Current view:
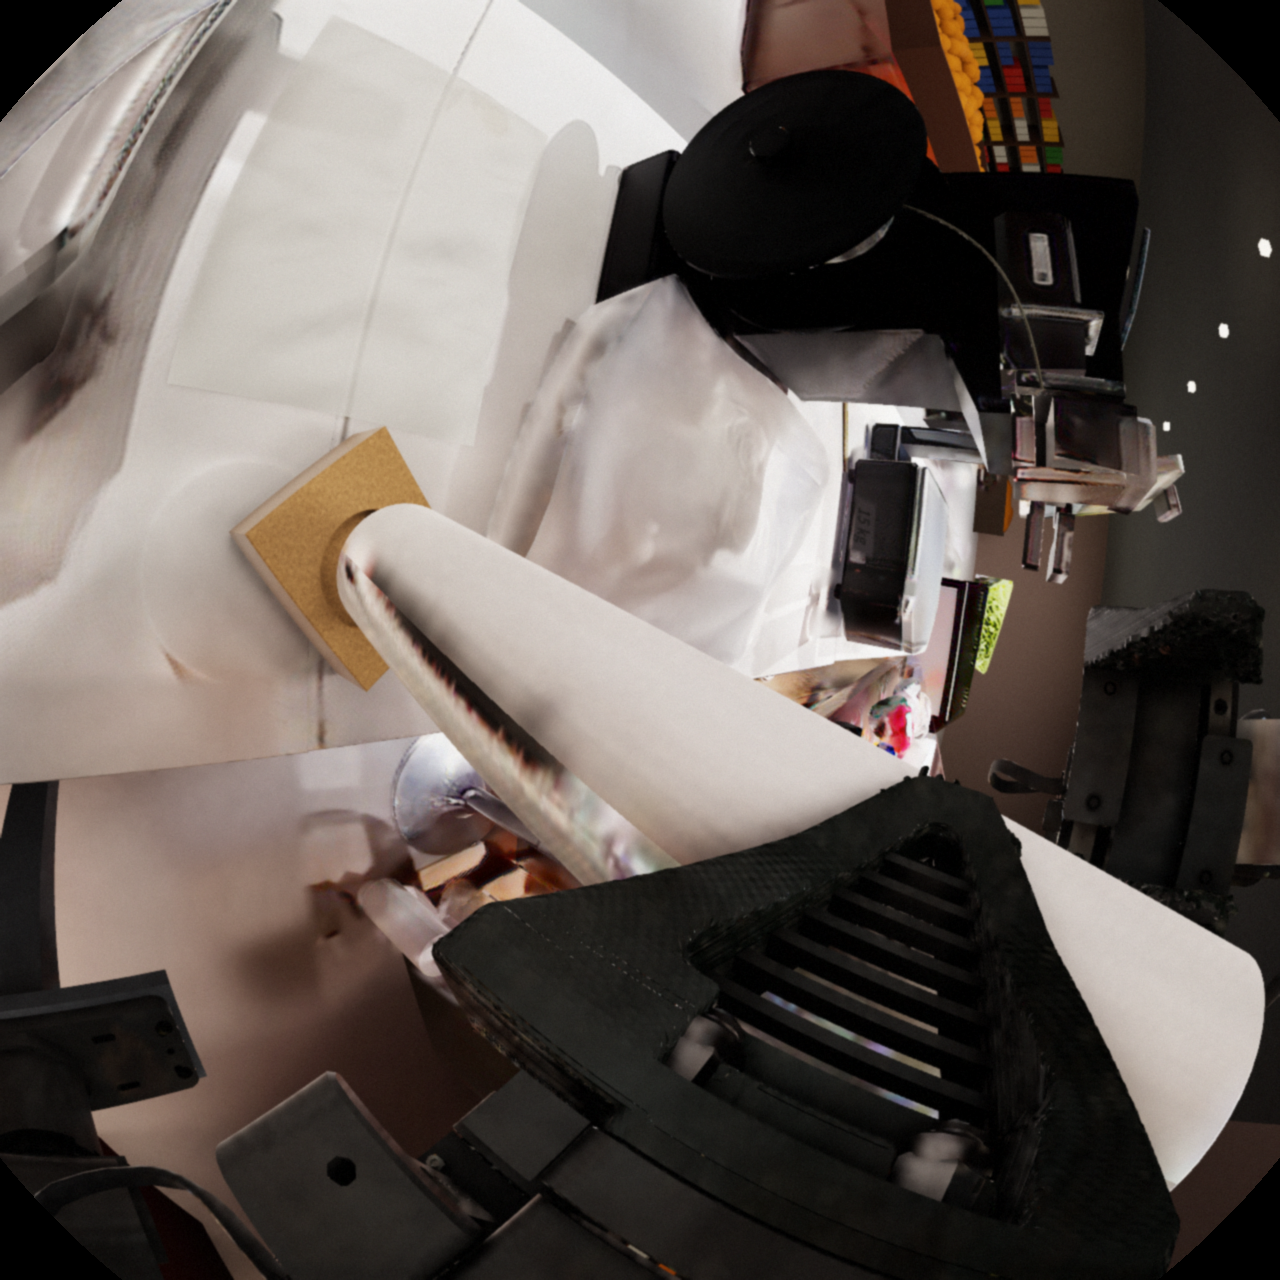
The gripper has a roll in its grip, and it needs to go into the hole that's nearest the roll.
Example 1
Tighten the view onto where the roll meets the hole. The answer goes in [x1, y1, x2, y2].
[170, 220, 870, 920]
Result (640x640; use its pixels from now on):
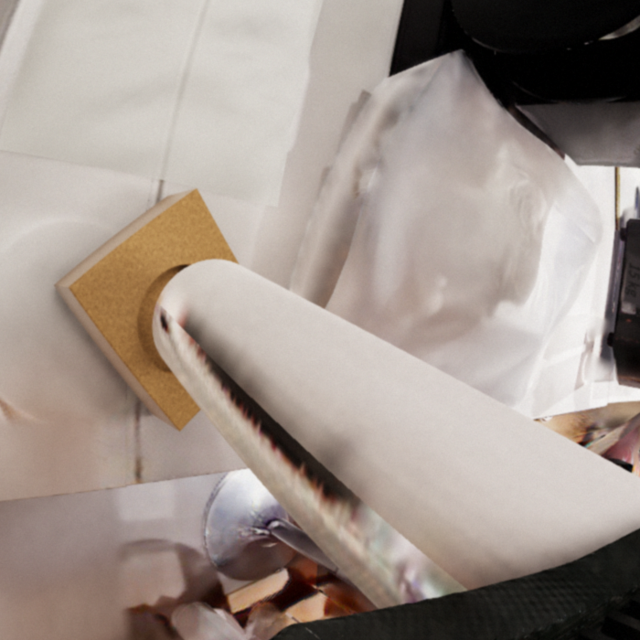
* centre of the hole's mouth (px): [188, 321]
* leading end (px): [210, 319]
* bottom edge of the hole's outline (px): [178, 377]
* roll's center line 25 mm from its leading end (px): [227, 334]
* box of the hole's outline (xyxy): [137, 264, 236, 376]
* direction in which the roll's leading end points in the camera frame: [-0.67, -0.38, 0.64]
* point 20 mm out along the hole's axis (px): [204, 324]
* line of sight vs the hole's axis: 26°
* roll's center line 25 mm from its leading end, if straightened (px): [234, 324]
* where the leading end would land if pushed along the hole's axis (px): [179, 313]
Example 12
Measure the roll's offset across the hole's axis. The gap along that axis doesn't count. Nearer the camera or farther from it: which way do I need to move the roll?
Farther from it.
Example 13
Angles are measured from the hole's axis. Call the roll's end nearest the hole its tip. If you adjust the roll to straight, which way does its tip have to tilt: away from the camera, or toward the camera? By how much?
Toward the camera, 5 degrees
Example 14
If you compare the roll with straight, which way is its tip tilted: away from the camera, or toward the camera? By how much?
Away from the camera, 5 degrees
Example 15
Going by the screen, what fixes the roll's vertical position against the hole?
Bring it lower
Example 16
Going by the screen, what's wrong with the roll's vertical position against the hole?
It's high
